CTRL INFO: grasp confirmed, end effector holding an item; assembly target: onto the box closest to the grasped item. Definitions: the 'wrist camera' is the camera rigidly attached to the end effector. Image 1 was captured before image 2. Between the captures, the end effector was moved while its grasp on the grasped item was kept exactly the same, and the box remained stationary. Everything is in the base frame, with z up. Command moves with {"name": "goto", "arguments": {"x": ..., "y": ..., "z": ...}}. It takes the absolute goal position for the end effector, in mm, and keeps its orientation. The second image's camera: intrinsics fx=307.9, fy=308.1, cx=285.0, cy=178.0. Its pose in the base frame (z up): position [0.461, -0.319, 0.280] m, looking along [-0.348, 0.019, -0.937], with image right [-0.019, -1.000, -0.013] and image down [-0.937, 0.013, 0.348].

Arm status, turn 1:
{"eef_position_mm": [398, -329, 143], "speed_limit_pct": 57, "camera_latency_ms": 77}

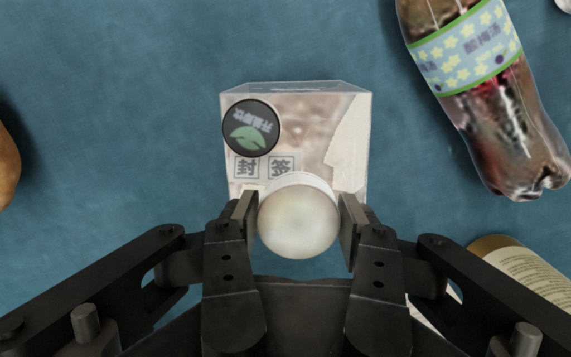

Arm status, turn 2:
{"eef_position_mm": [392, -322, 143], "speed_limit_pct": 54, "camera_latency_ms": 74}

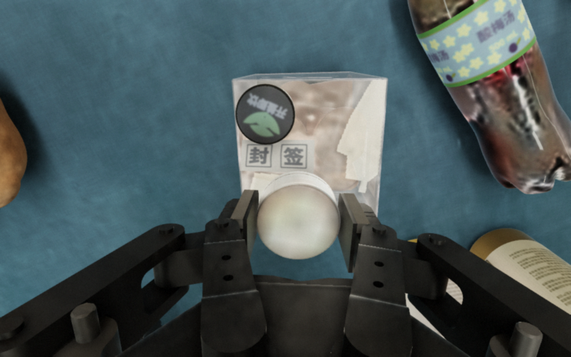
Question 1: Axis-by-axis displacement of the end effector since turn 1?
[-6, 7, 0]

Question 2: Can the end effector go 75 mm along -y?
{"name": "goto", "arguments": {"x": 392, "y": -397, "z": 143}}
